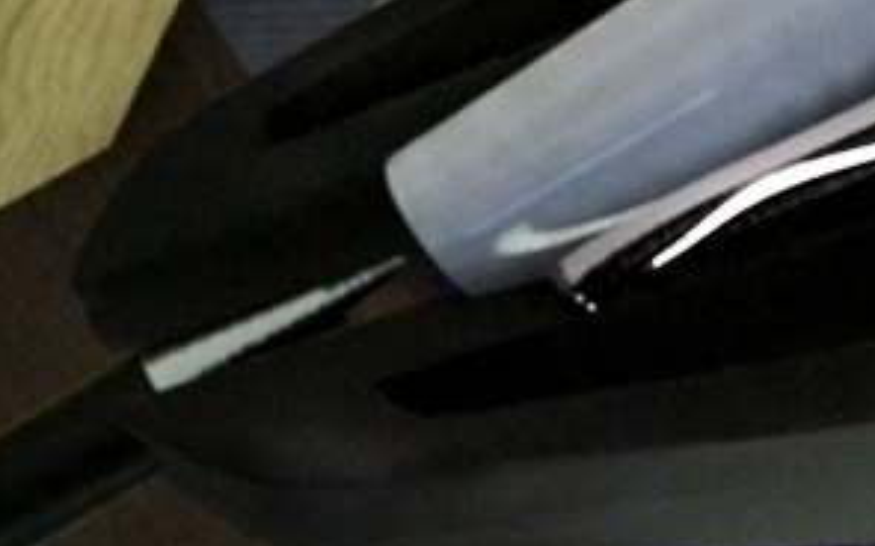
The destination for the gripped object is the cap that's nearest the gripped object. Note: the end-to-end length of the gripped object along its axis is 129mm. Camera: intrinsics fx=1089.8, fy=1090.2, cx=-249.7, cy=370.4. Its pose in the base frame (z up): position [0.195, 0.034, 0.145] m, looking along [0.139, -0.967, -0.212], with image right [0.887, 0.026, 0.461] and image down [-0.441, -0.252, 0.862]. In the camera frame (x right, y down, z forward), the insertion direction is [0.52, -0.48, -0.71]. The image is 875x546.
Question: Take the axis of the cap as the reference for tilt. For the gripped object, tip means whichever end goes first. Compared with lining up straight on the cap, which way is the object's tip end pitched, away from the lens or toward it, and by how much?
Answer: Away from the lens, 16°
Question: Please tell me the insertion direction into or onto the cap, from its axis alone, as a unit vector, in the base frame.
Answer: [0.57, 0.82, -0.03]
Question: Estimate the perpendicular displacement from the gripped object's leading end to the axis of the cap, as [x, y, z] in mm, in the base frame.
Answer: [0.6, -0.4, -0.1]
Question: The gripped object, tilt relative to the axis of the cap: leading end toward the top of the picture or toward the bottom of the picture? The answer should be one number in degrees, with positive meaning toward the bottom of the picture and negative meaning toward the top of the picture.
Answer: 0
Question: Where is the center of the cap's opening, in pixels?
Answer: [451, 231]
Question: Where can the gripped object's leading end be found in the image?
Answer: [406, 258]
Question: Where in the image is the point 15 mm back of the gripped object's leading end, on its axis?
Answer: [140, 417]
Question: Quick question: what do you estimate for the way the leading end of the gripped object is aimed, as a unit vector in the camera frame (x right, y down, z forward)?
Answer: [0.69, -0.53, -0.49]
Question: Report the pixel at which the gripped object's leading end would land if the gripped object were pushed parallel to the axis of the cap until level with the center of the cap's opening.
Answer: [447, 234]
